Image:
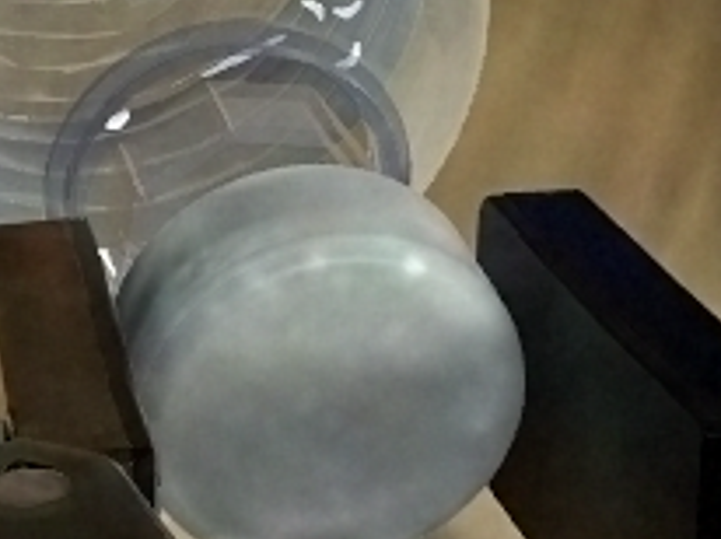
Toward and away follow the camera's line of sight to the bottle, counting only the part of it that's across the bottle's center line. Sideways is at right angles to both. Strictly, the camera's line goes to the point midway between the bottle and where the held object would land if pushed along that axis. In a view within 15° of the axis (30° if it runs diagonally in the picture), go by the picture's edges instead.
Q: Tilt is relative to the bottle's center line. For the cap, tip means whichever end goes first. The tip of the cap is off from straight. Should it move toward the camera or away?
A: away
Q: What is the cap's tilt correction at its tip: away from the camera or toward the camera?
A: The tip needs 2° away from the camera.
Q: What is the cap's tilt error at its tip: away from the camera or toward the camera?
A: The tip is off by 2° toward the camera.
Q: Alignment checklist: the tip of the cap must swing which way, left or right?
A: left
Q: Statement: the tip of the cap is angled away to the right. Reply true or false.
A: true
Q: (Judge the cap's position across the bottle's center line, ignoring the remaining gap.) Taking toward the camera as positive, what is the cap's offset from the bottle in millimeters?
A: 2.7 mm
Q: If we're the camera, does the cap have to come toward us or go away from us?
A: away from us
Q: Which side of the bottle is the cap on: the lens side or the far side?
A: the lens side
